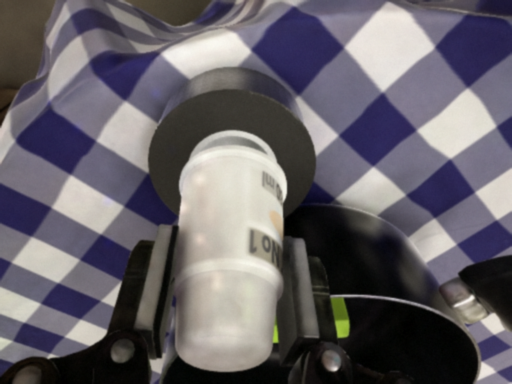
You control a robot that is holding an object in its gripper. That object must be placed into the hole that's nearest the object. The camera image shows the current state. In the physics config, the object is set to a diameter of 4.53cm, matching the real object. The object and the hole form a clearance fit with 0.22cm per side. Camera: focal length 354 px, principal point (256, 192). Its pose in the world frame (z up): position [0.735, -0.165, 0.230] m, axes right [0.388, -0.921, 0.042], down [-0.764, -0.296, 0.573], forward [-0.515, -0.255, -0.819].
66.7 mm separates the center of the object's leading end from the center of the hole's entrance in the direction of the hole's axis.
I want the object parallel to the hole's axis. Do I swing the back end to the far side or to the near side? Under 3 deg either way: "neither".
near side
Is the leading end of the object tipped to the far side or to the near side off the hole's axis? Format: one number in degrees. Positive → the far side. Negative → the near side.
-11
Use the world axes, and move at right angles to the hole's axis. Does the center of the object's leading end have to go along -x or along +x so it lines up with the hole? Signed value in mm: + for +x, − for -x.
-32
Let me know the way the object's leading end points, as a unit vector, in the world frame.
[0.18, 0.04, -0.98]
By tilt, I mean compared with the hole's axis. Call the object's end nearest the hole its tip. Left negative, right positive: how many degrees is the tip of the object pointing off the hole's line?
2°
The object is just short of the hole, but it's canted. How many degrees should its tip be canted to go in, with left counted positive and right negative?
+2°
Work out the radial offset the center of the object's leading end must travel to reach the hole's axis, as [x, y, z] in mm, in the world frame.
[-31.9, -11.1, 0.0]
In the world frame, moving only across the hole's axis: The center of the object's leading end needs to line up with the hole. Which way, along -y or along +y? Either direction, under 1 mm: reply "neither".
-y
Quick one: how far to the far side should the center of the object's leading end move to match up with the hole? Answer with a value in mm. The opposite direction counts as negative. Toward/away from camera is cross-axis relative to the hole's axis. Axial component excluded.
34
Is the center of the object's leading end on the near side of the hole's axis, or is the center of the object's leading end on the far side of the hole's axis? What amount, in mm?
34 mm to the near side
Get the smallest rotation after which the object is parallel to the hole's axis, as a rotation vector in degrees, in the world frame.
[-2, 11, 0]
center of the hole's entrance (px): (233, 171)
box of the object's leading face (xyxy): [180, 143, 286, 220]
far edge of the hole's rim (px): (232, 202)
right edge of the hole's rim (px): (271, 172)
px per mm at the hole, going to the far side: 1.3
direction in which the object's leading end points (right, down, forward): [0.00, -0.71, 0.70]
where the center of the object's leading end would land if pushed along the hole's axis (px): (234, 122)
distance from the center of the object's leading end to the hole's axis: 34 mm
